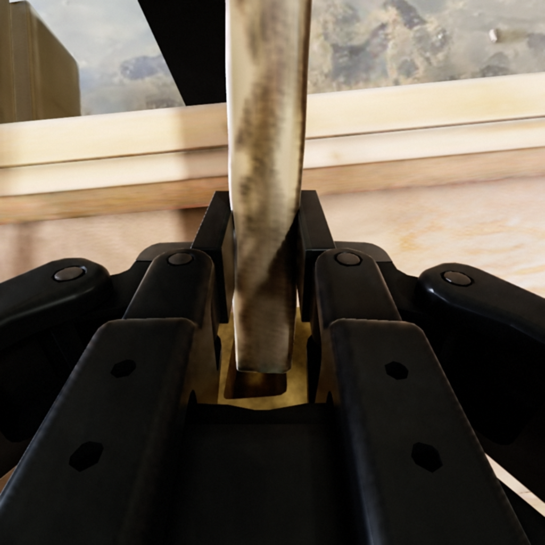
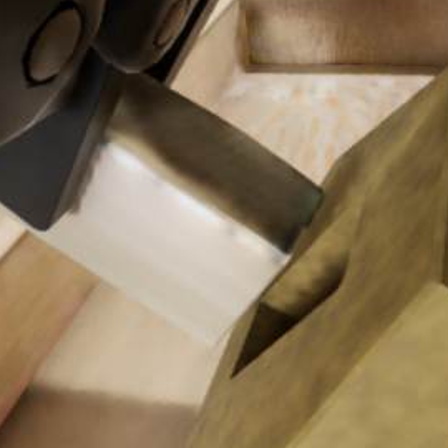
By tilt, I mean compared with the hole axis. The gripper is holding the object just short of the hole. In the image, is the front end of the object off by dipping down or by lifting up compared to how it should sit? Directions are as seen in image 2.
down

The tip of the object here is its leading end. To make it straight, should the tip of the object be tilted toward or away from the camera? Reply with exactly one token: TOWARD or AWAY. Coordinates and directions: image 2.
AWAY

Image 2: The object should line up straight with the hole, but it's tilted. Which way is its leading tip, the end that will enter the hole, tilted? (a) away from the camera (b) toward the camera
b

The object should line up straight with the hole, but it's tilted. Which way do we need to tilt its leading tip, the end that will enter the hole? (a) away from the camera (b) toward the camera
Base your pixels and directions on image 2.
a

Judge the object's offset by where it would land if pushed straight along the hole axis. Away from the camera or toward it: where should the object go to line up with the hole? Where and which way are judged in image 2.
Toward it

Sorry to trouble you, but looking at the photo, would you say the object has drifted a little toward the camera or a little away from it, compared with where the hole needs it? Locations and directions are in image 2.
away

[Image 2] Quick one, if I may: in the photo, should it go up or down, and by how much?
Down, 1 mm
